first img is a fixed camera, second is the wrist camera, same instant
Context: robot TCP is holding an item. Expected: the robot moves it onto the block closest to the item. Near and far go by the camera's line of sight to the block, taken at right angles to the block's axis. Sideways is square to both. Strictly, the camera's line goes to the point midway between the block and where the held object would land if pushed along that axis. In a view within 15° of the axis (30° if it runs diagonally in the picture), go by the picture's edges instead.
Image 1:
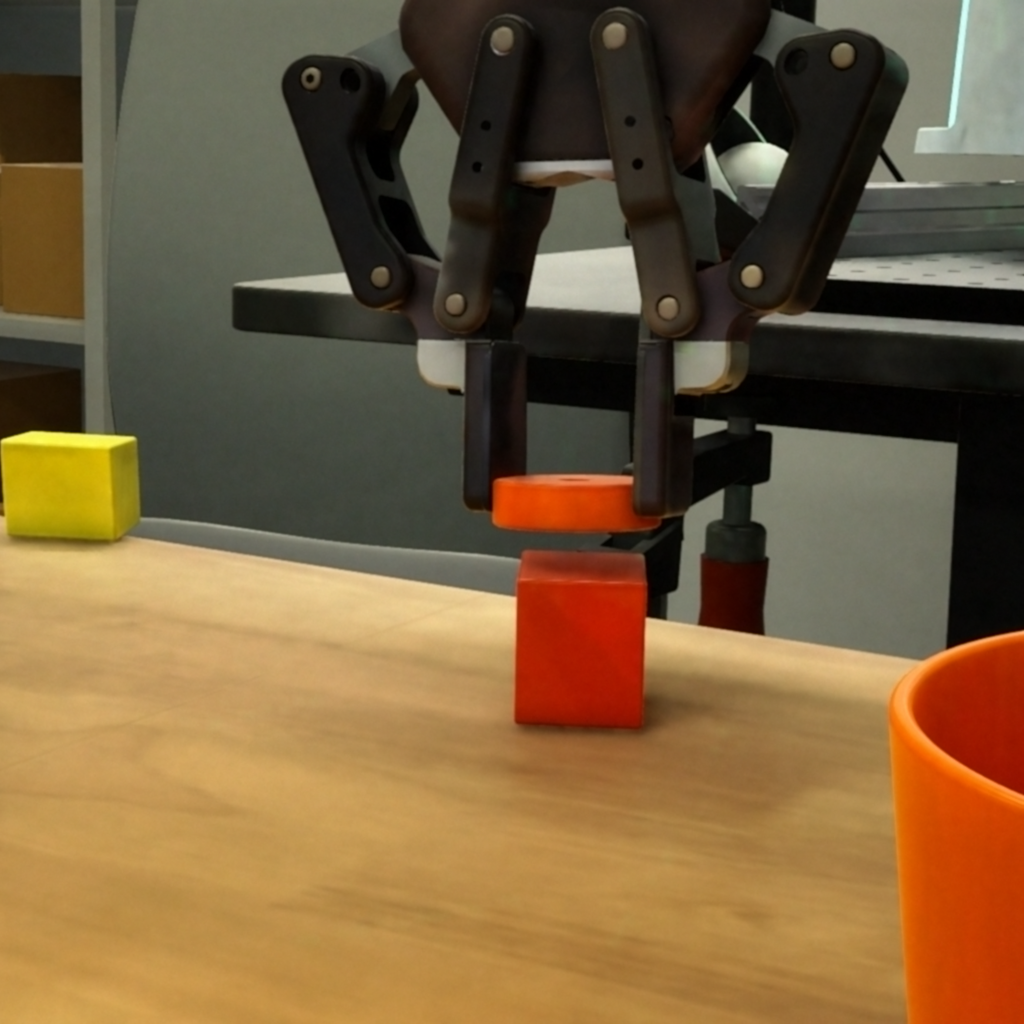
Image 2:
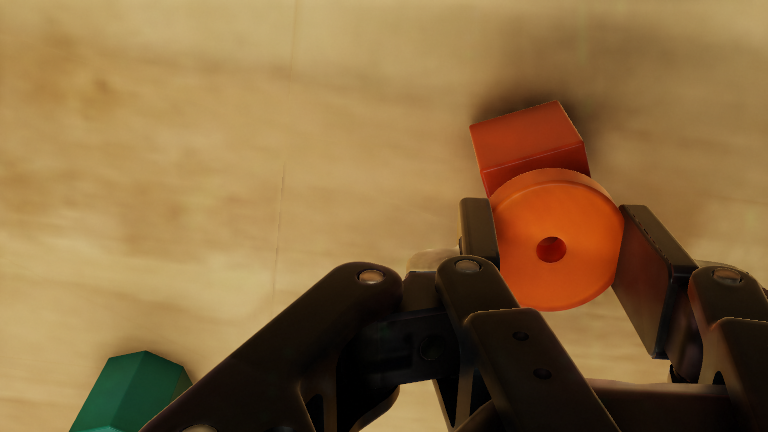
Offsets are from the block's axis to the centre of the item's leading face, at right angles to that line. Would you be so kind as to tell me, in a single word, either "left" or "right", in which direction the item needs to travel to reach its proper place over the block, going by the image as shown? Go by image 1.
right
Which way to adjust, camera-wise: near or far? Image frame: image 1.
Far.
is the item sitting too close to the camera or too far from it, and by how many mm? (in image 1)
too close to the camera, 1.8 mm
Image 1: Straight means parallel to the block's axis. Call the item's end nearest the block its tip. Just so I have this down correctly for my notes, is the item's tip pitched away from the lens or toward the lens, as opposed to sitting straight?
Toward
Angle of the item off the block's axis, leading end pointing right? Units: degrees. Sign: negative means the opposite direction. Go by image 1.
1
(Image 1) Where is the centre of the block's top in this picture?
(582, 565)
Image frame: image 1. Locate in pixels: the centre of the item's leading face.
(576, 525)
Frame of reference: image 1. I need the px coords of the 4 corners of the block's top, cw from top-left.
(521, 547), (644, 552), (647, 583), (516, 579)
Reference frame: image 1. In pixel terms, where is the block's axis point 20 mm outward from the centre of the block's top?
(585, 476)
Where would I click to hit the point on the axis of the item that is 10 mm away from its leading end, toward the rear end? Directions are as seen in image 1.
(577, 479)
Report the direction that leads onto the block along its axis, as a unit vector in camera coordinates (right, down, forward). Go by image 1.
[-0.03, 0.98, 0.19]
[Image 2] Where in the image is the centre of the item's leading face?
(546, 233)
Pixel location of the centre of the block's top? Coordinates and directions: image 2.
(544, 208)
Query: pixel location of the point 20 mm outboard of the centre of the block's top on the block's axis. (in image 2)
(560, 247)
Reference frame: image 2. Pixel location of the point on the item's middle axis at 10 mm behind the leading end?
(553, 250)
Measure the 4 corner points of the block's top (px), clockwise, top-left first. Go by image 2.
(478, 171), (585, 140), (605, 242), (507, 268)
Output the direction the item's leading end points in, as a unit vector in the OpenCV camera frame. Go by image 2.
[0.07, -0.41, 0.91]
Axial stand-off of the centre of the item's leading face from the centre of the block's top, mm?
9.3 mm
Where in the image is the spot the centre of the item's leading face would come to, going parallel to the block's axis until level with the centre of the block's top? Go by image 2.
(539, 215)
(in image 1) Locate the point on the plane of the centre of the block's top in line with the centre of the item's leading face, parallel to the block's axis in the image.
(575, 566)
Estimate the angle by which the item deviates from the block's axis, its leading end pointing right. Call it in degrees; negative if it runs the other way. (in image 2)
1
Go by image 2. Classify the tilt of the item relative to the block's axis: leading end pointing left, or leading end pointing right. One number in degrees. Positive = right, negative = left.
1
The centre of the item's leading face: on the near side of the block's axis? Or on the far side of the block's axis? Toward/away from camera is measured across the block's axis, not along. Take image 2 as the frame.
Far side
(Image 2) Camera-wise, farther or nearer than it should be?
Farther
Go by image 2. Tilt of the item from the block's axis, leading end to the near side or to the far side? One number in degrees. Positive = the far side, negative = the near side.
7
